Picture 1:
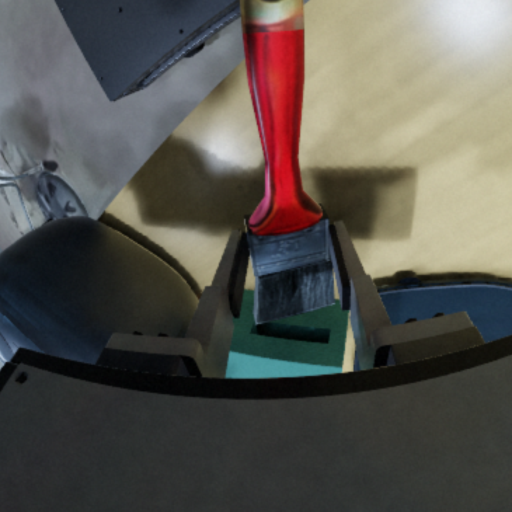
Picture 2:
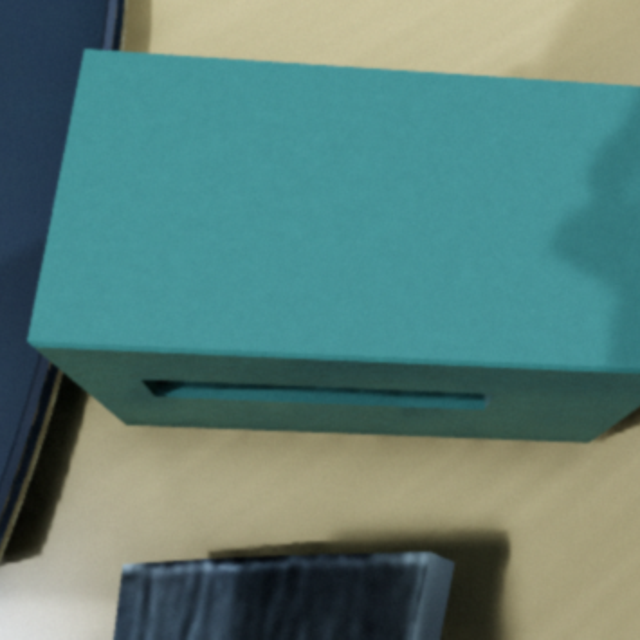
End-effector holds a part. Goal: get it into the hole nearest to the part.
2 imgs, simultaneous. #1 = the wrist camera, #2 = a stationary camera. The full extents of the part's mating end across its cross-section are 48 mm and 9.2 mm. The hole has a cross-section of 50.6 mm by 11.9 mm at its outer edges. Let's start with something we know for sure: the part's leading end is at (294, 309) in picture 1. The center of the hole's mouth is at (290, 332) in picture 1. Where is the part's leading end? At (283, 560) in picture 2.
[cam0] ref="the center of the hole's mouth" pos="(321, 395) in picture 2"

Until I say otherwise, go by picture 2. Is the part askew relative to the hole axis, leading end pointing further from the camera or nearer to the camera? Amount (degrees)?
Further, 5.4°
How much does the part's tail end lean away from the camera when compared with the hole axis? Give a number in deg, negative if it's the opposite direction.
-5.4
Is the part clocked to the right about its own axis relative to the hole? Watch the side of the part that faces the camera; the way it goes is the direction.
No
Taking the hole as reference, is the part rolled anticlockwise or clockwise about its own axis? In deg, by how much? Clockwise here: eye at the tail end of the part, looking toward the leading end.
Anticlockwise, 26.5°
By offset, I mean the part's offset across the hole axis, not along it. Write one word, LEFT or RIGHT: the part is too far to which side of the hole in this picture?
LEFT
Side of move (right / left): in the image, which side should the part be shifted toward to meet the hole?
Right
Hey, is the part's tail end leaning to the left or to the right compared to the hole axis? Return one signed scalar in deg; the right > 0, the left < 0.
-1.3
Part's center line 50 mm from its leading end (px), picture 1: (289, 251)
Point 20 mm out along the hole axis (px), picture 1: (288, 313)
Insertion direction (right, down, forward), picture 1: [0.08, 0.89, 0.45]
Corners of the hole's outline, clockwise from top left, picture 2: (139, 379), (495, 394), (484, 410), (155, 396)
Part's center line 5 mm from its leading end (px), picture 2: (279, 599)
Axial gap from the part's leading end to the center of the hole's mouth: 23.3 mm
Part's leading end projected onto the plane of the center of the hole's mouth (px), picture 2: (297, 395)
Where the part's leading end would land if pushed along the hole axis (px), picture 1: (295, 331)
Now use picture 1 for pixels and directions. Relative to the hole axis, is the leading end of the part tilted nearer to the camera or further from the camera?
Further
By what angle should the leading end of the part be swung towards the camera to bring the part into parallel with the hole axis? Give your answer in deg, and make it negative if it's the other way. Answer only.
+5.5
